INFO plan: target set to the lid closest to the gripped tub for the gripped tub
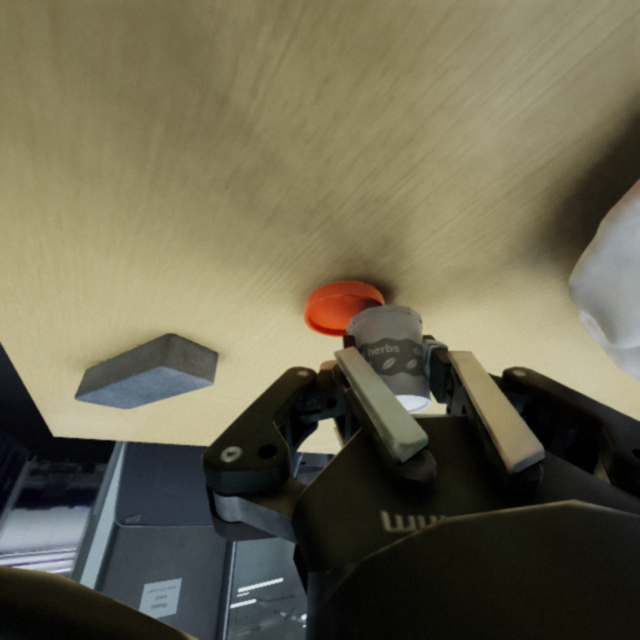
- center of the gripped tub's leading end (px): (383, 326)
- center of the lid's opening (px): (344, 318)
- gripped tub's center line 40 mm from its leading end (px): (392, 389)
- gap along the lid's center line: 7.4 mm
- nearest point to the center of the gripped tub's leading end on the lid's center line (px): (345, 328)
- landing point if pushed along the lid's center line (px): (381, 315)
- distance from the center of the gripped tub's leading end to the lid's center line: 23.1 mm
